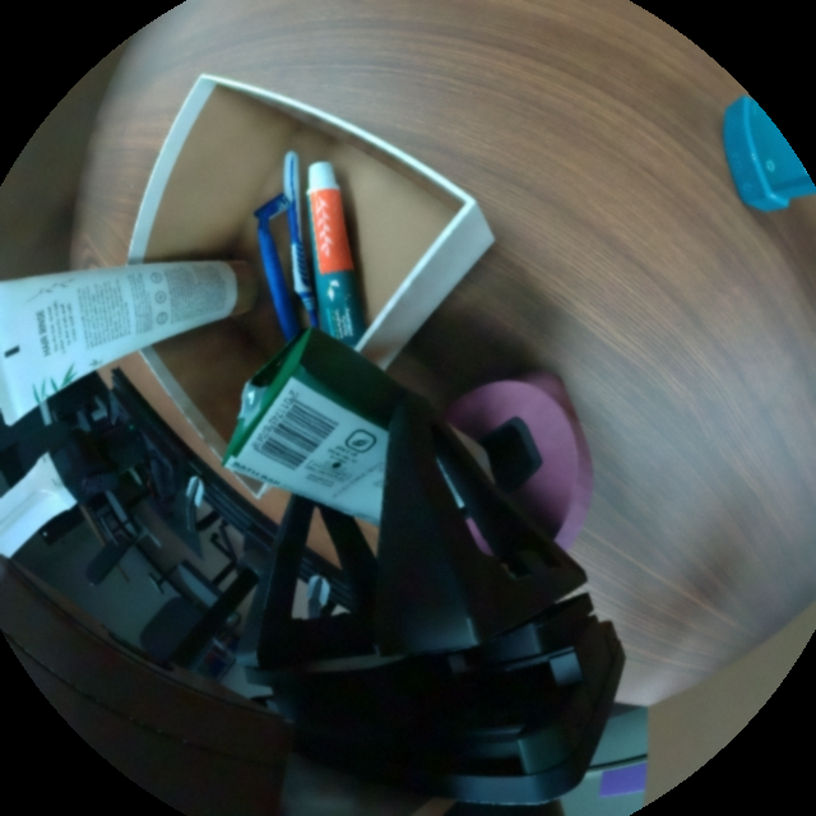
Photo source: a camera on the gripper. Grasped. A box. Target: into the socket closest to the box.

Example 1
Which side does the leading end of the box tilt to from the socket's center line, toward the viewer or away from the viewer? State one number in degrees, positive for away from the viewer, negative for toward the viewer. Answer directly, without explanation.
1.4
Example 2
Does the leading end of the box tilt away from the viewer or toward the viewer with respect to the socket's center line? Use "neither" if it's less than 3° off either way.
neither
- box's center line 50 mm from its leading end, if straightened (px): (343, 455)
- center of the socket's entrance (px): (473, 478)
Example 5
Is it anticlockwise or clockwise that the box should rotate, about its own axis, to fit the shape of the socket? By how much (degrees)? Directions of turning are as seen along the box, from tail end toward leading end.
clockwise, 0.2°
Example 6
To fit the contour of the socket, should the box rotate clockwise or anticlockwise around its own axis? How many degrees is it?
clockwise, 0.2°
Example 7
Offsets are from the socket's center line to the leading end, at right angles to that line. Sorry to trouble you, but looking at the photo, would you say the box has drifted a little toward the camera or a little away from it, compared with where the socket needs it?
away
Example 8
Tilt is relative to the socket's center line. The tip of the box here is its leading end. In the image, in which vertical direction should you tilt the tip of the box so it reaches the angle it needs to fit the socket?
Up
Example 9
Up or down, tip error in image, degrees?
Down 4.1°
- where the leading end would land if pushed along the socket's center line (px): (451, 497)
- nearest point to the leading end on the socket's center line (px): (463, 474)
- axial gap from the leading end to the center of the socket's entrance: 6.5 mm
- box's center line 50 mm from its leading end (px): (349, 447)
